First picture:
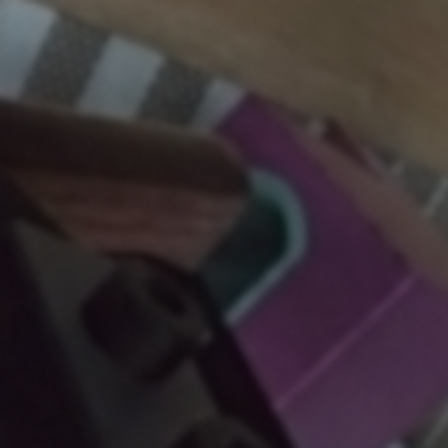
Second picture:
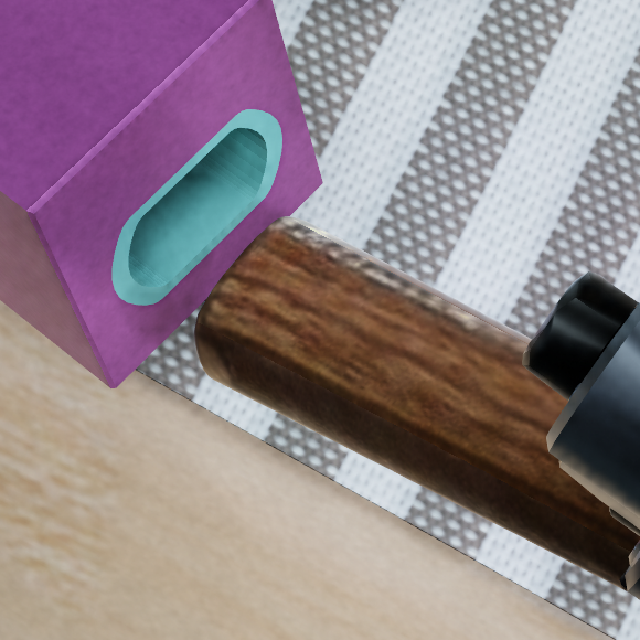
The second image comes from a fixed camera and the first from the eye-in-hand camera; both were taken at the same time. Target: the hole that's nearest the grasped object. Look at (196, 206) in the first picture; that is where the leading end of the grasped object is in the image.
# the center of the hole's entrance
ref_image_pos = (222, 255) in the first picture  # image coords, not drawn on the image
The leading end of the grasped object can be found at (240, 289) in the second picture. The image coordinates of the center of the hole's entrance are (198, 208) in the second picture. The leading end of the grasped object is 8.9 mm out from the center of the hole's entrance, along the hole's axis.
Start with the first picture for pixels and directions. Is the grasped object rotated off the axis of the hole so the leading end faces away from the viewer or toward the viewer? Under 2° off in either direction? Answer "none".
Away
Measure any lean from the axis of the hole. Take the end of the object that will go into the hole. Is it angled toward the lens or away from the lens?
Away from the lens
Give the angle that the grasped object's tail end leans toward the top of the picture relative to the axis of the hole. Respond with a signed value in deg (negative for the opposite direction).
-8
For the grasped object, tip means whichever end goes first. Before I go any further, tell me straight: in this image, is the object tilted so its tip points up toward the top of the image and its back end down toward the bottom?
Yes
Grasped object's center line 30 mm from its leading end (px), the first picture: (57, 188)
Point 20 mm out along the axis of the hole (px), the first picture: (143, 224)
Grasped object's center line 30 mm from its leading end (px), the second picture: (468, 409)
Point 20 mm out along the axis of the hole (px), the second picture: (336, 308)
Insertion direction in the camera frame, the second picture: [-0.72, -0.53, 0.45]
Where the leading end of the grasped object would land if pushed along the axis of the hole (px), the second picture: (181, 245)
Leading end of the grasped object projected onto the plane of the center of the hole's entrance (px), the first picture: (228, 221)
